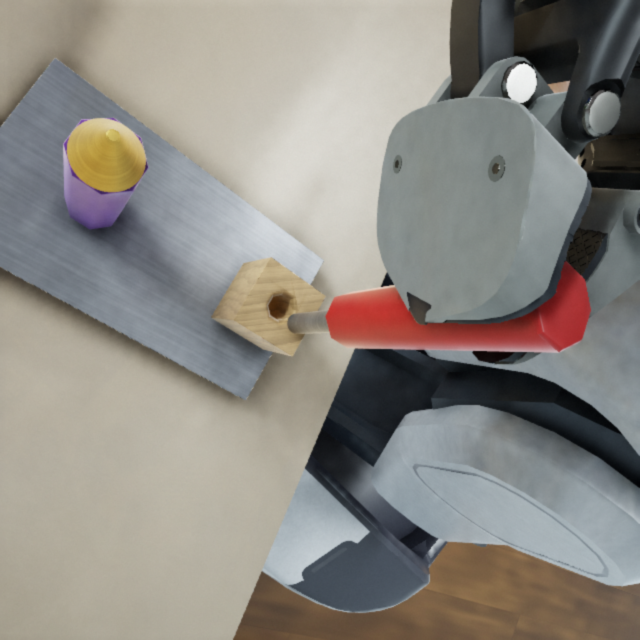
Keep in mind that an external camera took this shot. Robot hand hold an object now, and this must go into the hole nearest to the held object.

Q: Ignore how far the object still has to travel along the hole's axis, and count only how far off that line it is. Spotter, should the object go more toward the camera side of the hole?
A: Yes
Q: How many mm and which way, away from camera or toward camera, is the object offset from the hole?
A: 6.3 mm away from the camera.
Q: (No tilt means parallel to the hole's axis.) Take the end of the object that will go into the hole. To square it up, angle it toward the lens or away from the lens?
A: Away from the lens
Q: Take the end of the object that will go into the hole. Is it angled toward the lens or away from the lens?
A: Toward the lens
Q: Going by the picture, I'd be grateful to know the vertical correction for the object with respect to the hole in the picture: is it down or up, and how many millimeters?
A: Up, 6.3 mm
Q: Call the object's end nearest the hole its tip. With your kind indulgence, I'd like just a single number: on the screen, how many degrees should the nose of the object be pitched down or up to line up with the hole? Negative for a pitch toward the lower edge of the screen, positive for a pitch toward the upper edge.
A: +4°
